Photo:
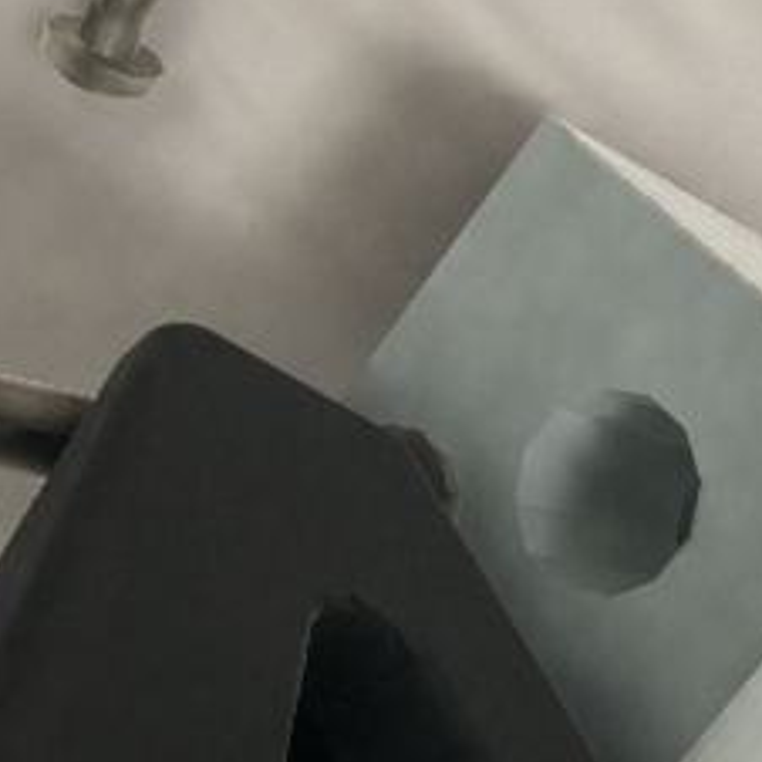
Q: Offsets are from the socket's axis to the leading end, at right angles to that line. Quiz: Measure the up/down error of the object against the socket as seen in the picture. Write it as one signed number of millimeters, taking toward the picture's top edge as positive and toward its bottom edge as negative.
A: -2.8 mm
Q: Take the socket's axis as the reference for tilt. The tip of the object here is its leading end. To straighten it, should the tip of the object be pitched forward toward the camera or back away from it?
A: The tip should be pitched back away from the camera.
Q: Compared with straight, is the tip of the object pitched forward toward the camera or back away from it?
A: The tip is pitched forward toward the camera.
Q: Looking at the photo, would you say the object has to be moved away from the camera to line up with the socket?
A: No
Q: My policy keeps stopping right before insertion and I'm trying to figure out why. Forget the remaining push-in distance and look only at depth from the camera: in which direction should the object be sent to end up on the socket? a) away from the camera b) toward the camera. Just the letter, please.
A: b
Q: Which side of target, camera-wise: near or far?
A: Far.
